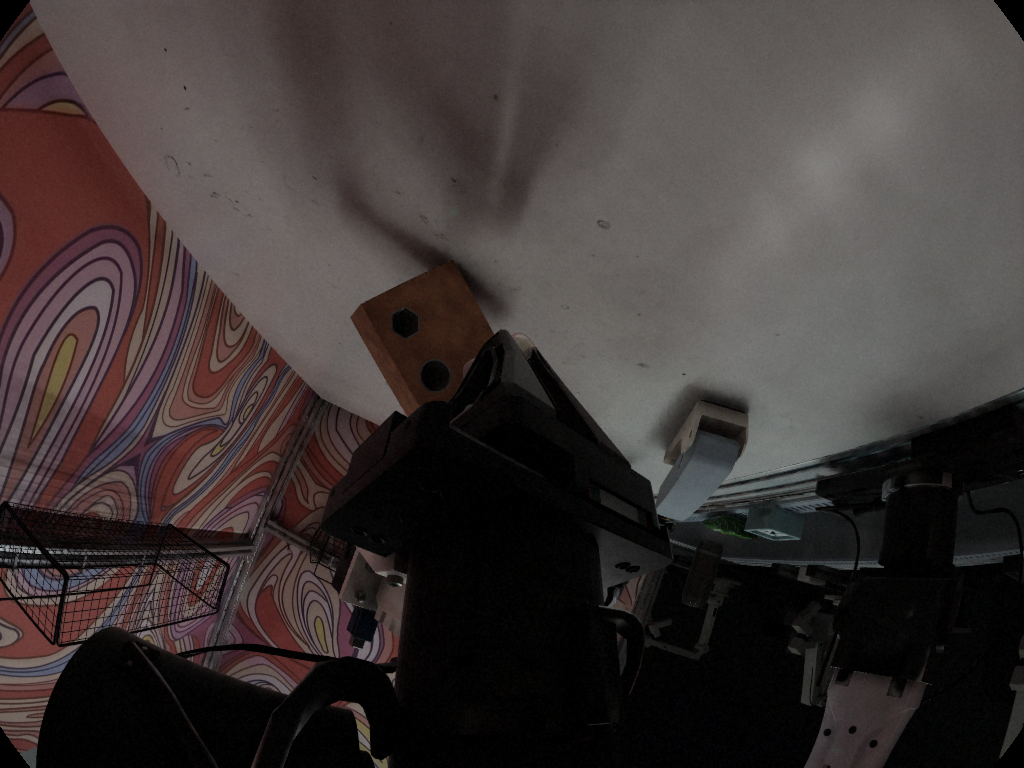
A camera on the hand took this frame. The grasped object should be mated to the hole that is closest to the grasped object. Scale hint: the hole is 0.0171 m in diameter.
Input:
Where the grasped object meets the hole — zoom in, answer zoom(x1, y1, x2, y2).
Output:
zoom(400, 300, 550, 450)
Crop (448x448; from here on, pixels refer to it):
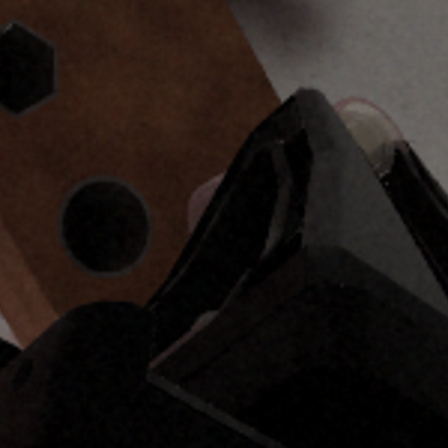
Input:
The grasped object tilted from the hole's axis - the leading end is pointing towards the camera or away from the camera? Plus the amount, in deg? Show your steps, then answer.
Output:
If it were straight, the grasped object would be seen about 29° from end-on
It's seen about 42° from end-on
Its back end leans 42 - 29 = 13° away from the camera, so its leading end points towards the camera
Answer: 13° towards
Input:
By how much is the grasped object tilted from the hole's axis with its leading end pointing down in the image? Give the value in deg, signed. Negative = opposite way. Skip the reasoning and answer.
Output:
9
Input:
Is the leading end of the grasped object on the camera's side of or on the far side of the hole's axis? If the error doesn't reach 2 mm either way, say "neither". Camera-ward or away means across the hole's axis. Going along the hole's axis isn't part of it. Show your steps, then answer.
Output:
Leading end at (224, 225), hole at (106, 226)
Gap along the axis ≈ 31.0 mm
Pushed straight in, it lands at (148, 245)
Its miss has a component of 35.2 px away from the camera
Scale that way ≈ 4.89 px/mm
Offset = 35.2 / 4.89 = 7.2 mm
Answer: far side
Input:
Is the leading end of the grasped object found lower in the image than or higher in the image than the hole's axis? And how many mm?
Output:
5.5 mm lower
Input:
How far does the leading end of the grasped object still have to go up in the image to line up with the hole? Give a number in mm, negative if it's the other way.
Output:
5.5
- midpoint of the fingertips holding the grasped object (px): (332, 139)
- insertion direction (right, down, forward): [-0.54, 0.10, 0.84]
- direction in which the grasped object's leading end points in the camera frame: [-0.65, 0.31, 0.70]
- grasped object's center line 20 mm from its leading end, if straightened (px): (285, 209)
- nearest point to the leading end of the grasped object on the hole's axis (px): (178, 203)
